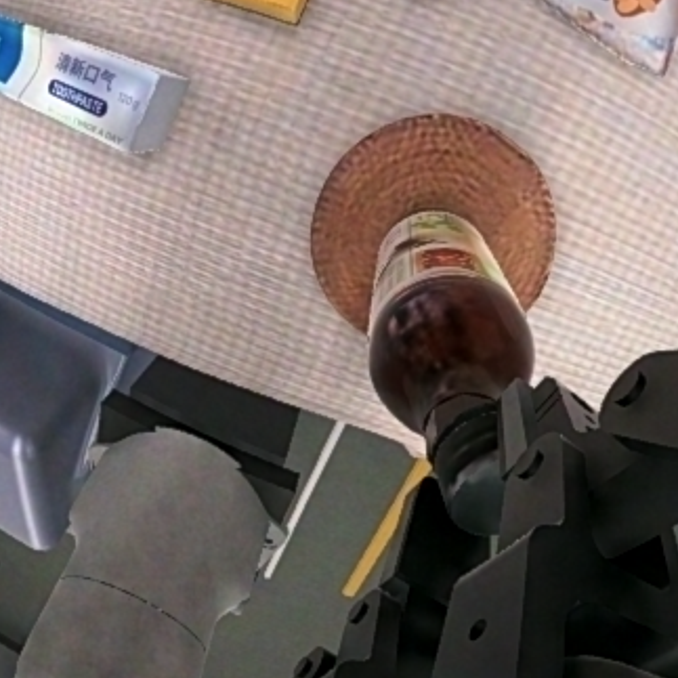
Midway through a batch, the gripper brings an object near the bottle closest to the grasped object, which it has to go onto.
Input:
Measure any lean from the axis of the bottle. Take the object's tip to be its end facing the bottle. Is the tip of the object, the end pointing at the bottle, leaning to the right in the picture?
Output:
No
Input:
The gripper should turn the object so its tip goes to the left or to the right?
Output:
So the tip goes to the right.
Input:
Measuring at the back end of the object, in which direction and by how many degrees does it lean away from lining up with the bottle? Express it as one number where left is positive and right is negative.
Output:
-7°
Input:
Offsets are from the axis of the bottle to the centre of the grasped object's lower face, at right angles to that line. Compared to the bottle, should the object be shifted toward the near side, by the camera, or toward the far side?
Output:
Toward the far side, 6.6 mm.
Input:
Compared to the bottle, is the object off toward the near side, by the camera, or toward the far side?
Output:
Toward the near side, 6.6 mm.
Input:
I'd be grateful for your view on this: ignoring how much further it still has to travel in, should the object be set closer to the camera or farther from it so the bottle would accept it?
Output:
farther
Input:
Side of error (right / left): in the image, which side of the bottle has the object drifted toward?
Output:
Right
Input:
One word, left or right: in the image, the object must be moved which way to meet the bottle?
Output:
left
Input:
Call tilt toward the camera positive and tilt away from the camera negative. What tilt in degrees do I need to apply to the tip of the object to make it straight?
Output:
-4°
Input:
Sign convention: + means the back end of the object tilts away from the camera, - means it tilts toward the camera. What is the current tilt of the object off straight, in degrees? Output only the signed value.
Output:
+4
